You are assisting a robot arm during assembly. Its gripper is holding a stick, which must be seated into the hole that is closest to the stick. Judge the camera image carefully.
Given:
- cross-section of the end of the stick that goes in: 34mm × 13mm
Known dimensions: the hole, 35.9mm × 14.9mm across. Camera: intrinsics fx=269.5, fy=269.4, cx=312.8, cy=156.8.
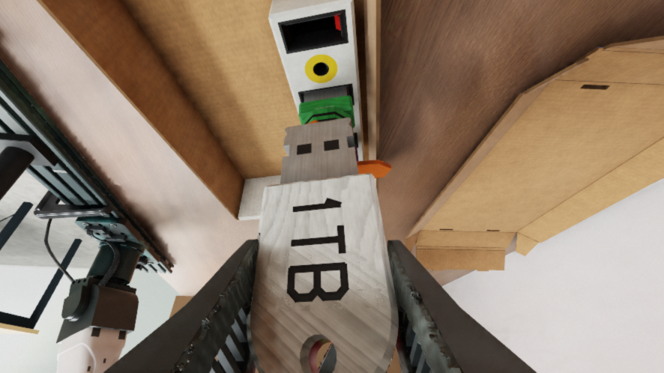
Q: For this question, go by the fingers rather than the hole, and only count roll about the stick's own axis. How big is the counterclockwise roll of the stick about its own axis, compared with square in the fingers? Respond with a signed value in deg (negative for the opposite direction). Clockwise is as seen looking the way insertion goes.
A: 7
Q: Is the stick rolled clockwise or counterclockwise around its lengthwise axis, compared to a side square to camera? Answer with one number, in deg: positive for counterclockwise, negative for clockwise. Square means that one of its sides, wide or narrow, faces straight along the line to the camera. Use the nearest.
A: 10
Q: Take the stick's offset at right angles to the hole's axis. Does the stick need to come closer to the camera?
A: Yes.
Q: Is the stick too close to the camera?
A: No.
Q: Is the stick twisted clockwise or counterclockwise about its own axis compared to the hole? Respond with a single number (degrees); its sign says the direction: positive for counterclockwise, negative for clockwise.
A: 1
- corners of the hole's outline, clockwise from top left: x=281, y=25, x=342, y=13, x=345, y=40, x=288, y=51
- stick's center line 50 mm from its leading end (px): x=321, y=215
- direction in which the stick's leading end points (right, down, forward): [0.00, -0.77, 0.63]
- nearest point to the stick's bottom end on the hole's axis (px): x=314, y=107
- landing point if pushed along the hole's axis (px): x=318, y=54
